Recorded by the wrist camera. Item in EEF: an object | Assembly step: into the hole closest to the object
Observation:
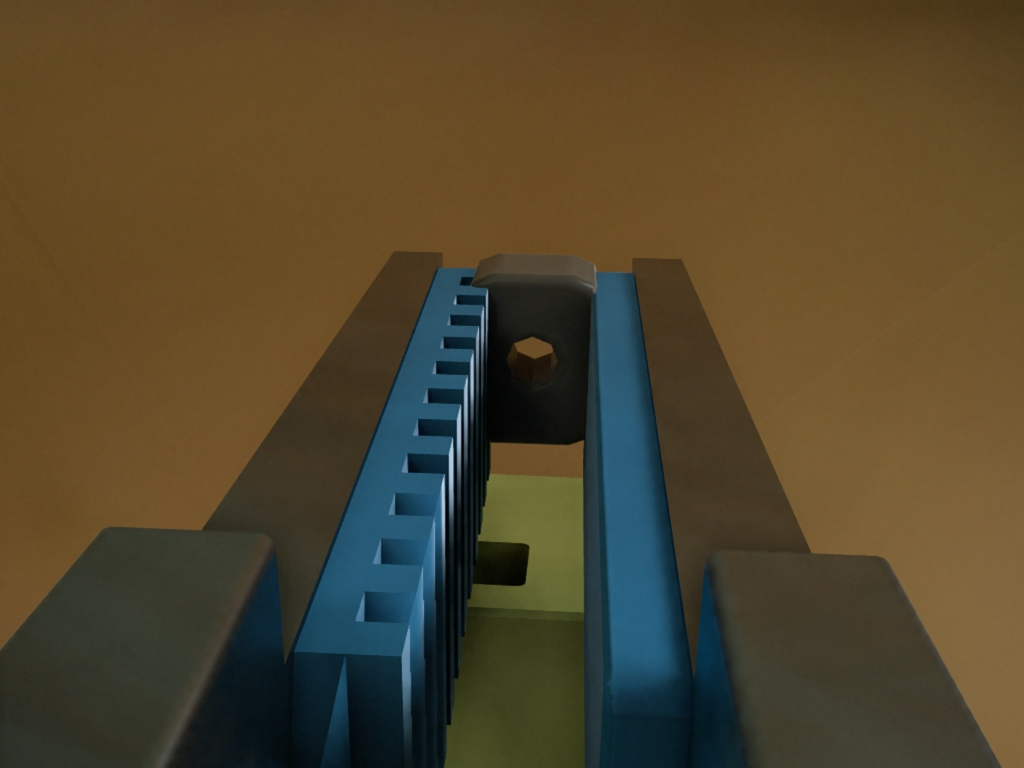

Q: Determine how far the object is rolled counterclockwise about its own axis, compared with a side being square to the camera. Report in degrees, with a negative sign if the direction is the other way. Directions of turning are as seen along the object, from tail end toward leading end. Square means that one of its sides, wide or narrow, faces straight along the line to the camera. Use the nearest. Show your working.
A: Across its leading end, its midline runs from (470, 426) to (593, 430)
Square to the camera, that would run from (470, 426) to (593, 429)
So it's rolled about 2° clockwise
Final answer: -2

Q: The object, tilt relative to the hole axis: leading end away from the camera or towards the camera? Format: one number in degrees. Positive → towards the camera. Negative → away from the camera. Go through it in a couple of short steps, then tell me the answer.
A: If it were straight, the object would be seen about 73° from end-on
It's seen about 68° from end-on
Its tail end leans 73 - 68 = 5° towards the camera, so its leading end points away from the camera
Final answer: -5

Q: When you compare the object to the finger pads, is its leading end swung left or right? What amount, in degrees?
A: 0 degrees

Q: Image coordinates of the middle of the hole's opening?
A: (459, 560)

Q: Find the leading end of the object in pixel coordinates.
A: (531, 428)

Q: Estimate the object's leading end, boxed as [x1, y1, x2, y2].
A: [466, 408, 593, 449]

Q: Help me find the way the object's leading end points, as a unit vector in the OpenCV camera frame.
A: [-0.02, 0.94, 0.35]

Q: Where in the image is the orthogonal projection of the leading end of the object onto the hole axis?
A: (461, 427)

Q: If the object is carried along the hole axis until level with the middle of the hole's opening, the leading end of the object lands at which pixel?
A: (527, 561)

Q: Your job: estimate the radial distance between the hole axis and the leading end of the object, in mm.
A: 5.2
